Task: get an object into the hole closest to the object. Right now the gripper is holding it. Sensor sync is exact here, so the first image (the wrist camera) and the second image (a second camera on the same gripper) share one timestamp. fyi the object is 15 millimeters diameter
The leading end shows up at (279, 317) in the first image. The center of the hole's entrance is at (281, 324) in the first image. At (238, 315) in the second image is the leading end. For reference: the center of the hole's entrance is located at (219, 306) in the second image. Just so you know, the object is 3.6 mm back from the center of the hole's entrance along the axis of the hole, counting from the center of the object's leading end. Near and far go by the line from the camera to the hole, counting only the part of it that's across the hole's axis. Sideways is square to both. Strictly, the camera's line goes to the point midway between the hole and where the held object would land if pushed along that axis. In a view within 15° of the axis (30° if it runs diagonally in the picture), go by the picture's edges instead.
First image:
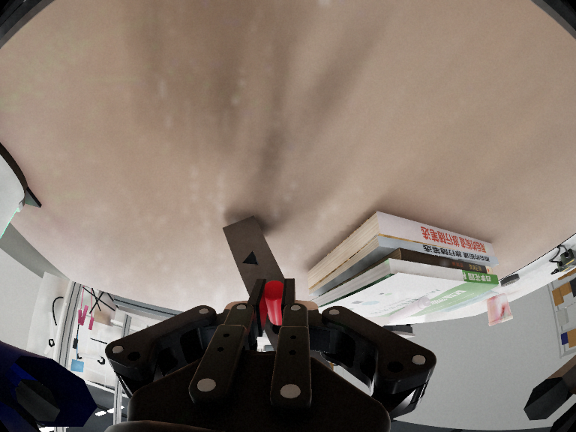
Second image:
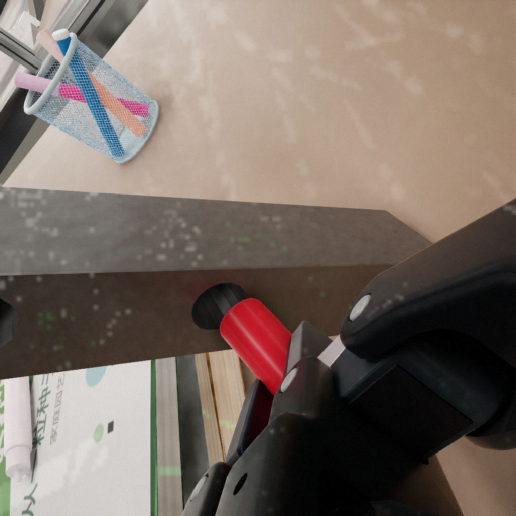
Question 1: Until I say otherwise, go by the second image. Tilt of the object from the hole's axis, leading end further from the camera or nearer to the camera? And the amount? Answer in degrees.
13° nearer

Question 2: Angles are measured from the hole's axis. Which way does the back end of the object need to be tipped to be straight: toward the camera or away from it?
The back end needs to be tipped toward the camera.

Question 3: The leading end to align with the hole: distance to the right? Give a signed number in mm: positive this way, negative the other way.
-3.3

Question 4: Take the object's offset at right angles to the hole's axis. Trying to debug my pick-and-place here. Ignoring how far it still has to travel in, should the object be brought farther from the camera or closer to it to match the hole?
Closer

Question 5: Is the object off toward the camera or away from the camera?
away from the camera

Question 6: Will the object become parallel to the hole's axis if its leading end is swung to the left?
no

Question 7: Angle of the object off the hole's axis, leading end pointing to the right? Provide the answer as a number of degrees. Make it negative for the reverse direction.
-9
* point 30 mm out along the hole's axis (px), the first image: (278, 317)
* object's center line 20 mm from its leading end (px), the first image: (276, 304)
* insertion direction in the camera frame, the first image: [0.02, 0.56, 0.83]
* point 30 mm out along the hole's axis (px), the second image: (264, 382)
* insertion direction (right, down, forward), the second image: [-0.43, -0.53, 0.73]
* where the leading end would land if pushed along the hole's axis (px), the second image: (233, 308)
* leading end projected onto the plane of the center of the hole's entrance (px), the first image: (279, 318)

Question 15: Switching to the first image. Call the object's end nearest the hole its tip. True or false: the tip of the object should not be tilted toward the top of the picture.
False

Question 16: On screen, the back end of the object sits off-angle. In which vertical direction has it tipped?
Up
